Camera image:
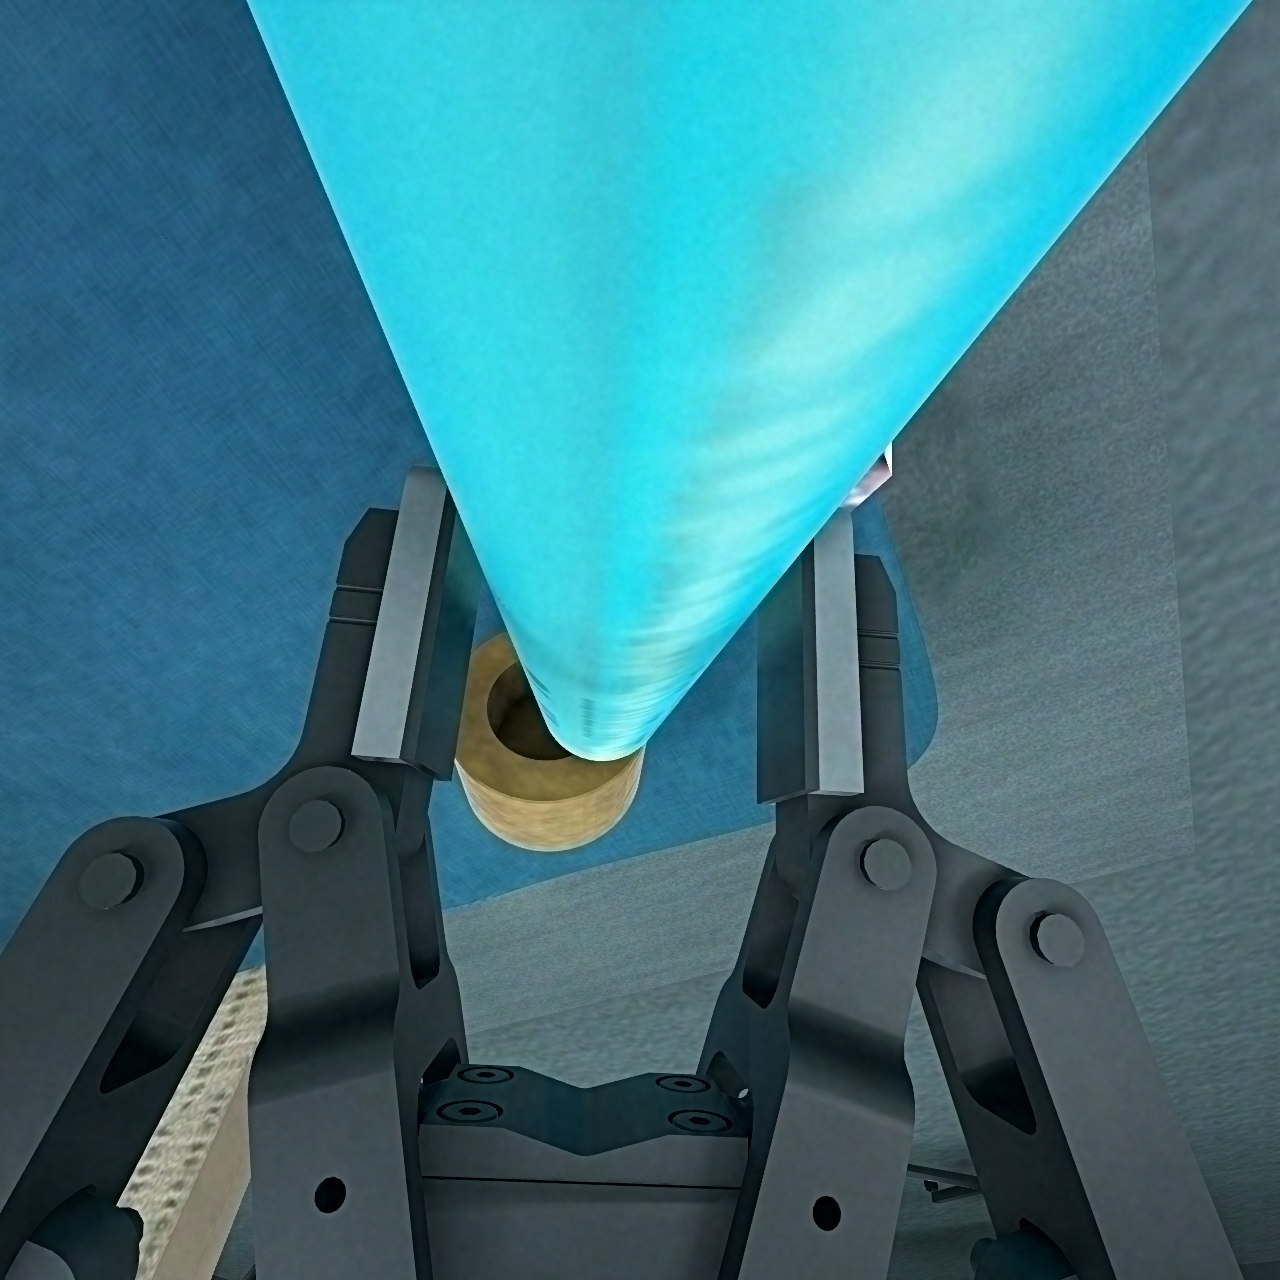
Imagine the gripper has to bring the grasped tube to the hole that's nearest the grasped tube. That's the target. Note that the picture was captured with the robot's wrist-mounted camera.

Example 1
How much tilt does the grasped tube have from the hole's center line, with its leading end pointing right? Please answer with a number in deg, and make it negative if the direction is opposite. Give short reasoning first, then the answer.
Leading end at (602, 701)
50 mm back along its center line: (606, 672)
If it were straight, that would be at (607, 617)
The difference has a component of 2.1 px left
At about 3.49 px/mm, that's 2.1 / 3.49 = 0.6 mm
Its tail end leans asin(0.6 / 50) = 1° that way, so its leading end points right
Answer: 1
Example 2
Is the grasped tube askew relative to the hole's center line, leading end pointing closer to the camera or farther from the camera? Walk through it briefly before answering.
Leading end at (602, 701)
50 mm back along its center line: (606, 672)
If it were straight, that would be at (607, 617)
The difference has a component of 49.0 px closer to the camera
At about 2.9 px/mm, that's 49.0 / 2.9 = 16.9 mm
Its tail end leans asin(16.9 / 50) = 20° that way, so its leading end points farther from the camera
Answer: Farther
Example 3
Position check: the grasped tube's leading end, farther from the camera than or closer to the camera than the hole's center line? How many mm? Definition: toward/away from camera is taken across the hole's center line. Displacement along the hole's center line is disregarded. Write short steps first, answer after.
Leading end at (602, 701), hole at (548, 704)
Gap along the axis ≈ 11.3 mm
Pushed straight in, it lands at (601, 716)
Its miss has a component of 13.2 px closer to the camera
Scale that way ≈ 2.41 px/mm
Offset = 13.2 / 2.41 = 5.5 mm
Answer: 5.5 mm closer
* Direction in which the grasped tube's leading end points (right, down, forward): [-0.08, 0.25, 0.97]
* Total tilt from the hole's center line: 20°
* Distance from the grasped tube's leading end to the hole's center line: 19.9 mm
